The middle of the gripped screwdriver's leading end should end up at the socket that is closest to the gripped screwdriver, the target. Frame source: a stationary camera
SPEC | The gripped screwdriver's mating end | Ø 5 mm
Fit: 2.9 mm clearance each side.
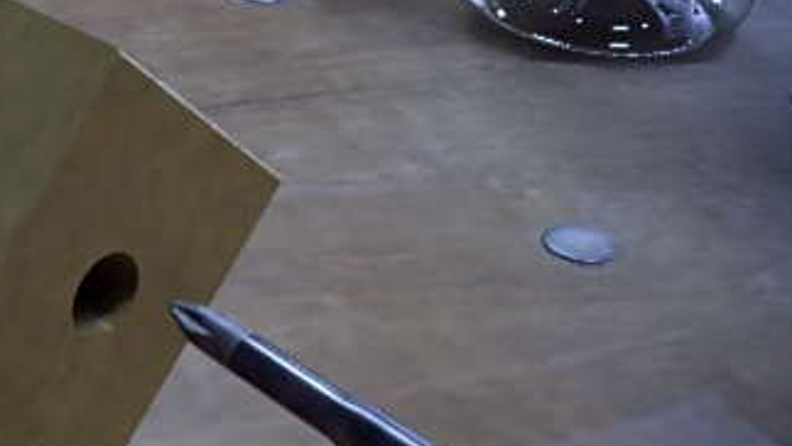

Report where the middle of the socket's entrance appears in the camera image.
[105, 294]

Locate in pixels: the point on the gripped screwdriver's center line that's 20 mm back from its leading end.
[305, 394]

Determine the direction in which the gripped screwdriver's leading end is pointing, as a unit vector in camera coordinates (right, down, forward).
[-0.66, -0.48, 0.59]

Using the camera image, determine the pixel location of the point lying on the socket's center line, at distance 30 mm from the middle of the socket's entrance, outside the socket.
[302, 409]

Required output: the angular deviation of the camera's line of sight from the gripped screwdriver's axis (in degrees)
58

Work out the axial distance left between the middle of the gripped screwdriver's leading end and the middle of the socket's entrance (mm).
9

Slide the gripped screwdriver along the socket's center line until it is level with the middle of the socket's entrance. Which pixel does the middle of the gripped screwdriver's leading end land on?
[119, 275]

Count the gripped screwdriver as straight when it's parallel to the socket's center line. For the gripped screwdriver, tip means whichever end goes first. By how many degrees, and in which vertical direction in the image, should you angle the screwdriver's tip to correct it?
3° down

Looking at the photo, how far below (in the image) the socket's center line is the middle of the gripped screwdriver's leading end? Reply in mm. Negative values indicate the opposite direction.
-3

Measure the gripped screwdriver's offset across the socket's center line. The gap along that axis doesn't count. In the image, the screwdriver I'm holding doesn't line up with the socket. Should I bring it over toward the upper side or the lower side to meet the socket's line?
lower

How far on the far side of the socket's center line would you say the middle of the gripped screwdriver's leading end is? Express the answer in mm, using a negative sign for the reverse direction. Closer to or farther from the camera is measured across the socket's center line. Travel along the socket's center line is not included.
0

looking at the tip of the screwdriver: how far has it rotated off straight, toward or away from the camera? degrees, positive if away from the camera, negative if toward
-2°

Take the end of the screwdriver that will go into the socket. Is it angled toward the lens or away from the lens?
Toward the lens
